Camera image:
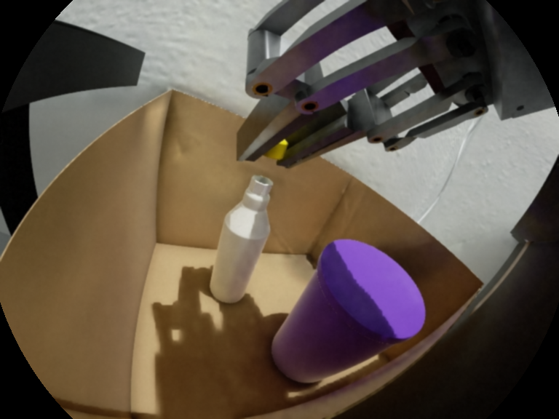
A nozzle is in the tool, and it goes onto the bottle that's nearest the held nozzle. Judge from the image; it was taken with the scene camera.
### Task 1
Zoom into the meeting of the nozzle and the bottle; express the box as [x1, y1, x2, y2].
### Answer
[230, 110, 330, 210]
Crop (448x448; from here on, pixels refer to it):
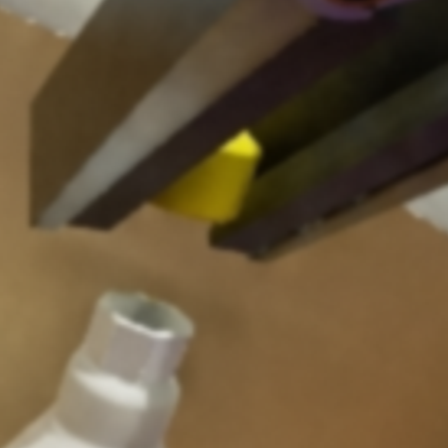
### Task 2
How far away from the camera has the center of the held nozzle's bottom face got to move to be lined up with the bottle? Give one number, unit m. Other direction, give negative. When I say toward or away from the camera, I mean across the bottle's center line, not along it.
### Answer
-0.004
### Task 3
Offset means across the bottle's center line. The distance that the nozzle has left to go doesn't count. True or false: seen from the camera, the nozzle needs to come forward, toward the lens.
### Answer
True
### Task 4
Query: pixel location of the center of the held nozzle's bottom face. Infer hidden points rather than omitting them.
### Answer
(171, 196)
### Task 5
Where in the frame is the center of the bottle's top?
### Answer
(146, 313)
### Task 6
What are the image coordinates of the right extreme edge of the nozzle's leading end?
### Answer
(235, 219)
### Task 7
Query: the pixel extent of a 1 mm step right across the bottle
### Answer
6.7
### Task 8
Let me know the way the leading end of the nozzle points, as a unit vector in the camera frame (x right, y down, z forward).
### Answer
[-0.35, 0.82, 0.46]
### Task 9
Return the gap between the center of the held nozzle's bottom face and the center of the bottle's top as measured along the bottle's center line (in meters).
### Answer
0.017 m
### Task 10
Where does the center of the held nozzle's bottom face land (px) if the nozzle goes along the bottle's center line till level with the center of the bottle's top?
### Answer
(135, 300)
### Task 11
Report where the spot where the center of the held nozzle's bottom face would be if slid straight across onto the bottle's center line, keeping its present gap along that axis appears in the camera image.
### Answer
(184, 207)
